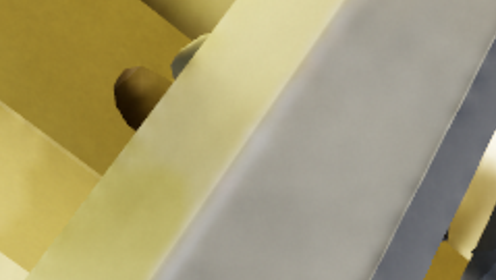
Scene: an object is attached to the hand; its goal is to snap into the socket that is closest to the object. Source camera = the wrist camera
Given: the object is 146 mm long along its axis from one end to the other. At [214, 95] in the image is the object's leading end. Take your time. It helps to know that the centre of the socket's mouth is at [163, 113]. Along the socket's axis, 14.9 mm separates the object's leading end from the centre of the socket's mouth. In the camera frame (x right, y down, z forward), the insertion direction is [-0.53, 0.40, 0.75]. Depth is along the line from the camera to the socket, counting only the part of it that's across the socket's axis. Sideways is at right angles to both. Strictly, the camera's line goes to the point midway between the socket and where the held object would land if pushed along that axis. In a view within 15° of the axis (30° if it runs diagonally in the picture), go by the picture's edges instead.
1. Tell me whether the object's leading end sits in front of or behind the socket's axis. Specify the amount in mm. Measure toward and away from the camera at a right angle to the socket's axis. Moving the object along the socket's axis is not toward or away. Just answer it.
2.7 mm in front

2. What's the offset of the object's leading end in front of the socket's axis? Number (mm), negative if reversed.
2.7

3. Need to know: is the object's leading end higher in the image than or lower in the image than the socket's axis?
lower
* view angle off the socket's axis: 33°
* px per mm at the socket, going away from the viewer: 6.7
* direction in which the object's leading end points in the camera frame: [-0.52, 0.39, 0.76]
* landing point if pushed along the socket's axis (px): [158, 137]
